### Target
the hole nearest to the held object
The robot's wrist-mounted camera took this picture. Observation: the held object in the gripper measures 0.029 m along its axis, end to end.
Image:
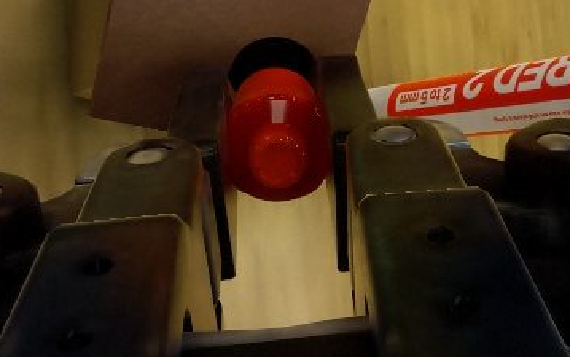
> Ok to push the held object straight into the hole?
Not yet. Swing the held object's back end 4° right and 4° away from the camera, pivoting on its leading end. Move the held object 1 mm right and 4 mm toward the camera. Then slide it straight in.
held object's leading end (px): [275, 106]
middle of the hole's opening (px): [274, 82]
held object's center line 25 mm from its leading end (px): [277, 154]
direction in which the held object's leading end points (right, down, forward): [-0.07, -0.32, 0.95]
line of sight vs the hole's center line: 19°
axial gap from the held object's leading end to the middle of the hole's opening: 3 mm
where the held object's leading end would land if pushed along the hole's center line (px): [274, 100]
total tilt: 6°
